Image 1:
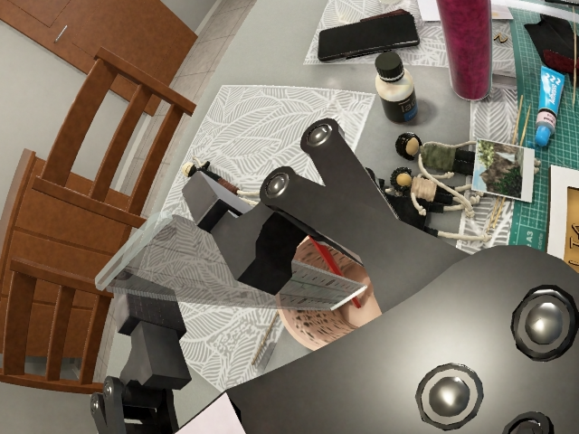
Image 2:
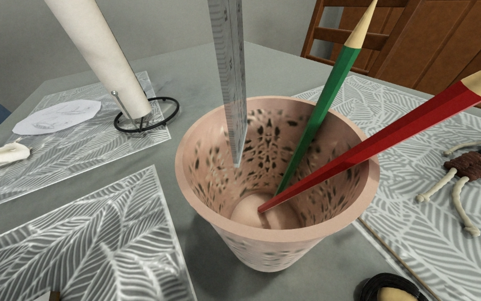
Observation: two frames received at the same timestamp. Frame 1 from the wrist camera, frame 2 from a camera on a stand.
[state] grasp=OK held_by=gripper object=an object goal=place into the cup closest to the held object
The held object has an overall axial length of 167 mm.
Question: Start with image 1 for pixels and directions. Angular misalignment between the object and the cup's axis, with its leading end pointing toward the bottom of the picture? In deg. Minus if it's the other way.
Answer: +1
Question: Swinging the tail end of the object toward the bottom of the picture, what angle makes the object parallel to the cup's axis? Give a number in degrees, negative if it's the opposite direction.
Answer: +1
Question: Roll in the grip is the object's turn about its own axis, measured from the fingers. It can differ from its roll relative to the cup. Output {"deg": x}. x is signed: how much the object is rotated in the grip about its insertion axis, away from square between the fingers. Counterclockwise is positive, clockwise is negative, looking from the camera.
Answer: {"deg": -13}
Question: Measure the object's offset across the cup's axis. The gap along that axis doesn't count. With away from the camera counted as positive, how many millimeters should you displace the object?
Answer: 13.3 mm
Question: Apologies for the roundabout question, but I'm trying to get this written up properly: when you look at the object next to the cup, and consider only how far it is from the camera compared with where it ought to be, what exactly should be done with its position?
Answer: Move it farther from the camera
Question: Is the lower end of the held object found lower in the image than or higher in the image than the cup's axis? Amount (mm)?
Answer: lower, 4.7 mm
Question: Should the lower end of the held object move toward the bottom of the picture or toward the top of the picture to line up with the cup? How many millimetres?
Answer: up, 4.7 mm
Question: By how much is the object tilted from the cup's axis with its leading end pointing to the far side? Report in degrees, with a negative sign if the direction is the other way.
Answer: -1
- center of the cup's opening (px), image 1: (333, 289)
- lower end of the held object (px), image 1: (349, 298)
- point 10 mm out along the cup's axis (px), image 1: (328, 288)
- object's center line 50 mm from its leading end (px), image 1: (323, 294)
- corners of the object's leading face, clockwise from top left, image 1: (332, 308), (366, 285), (367, 287), (333, 310)
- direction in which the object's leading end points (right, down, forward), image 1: [0.46, 0.29, 0.84]
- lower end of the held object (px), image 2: (241, 146)
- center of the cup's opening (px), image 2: (267, 139)
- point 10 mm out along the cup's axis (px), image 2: (268, 123)
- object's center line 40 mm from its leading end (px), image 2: (233, 50)
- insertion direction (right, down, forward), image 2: [0.09, 0.70, 0.71]
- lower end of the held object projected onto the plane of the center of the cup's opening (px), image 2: (242, 148)
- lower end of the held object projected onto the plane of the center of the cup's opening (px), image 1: (350, 298)
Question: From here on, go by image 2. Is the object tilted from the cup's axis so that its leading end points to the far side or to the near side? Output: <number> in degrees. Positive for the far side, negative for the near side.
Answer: 0
